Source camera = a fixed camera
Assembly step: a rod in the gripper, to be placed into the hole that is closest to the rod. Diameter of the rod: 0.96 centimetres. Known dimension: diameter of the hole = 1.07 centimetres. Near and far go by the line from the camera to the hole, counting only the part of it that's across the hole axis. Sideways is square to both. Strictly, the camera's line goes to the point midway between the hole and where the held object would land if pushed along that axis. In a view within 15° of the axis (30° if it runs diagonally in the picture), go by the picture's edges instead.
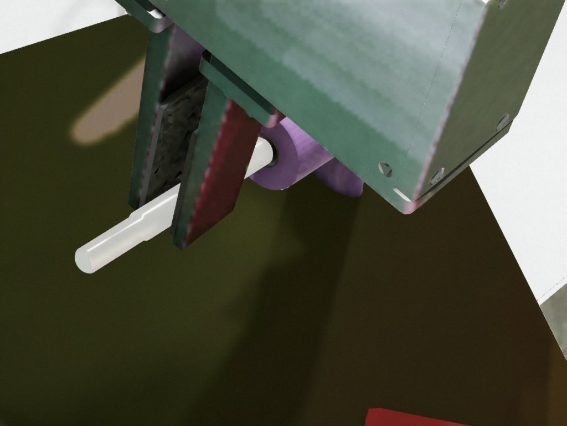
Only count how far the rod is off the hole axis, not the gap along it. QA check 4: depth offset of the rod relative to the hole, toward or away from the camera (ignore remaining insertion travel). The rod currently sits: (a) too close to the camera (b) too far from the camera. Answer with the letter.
a
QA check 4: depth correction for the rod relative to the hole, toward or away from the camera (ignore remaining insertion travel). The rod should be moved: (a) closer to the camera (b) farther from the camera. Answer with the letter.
b
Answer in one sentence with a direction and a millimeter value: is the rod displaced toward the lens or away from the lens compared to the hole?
It is displaced 2 mm toward the lens.
